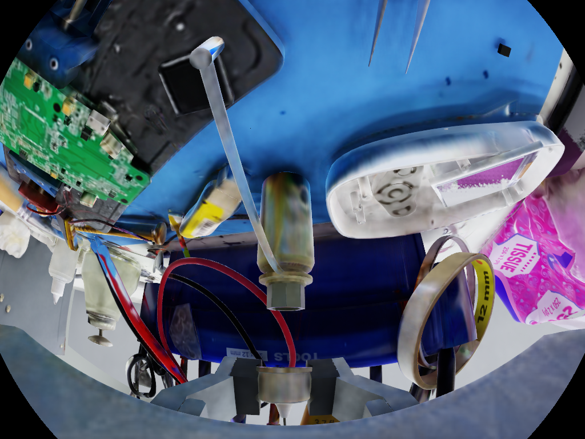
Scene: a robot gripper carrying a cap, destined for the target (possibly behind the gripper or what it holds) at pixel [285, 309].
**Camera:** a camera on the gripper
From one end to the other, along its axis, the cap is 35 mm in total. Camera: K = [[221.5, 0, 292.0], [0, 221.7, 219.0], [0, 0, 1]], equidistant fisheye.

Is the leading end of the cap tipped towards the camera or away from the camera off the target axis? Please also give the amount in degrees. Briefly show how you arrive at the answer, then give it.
If it were straight, the cap would be seen about 99° from end-on
It's seen about 91° from end-on
Its tail end leans 99 - 91 = 8° towards the camera, so its leading end points away from the camera
So: 8° away

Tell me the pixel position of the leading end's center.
(284, 367)

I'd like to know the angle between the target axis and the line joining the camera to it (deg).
83

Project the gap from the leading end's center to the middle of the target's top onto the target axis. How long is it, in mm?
21.9 mm

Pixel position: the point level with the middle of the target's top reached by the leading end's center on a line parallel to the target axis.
(283, 309)

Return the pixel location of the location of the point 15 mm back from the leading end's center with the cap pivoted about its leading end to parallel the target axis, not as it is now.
(284, 405)
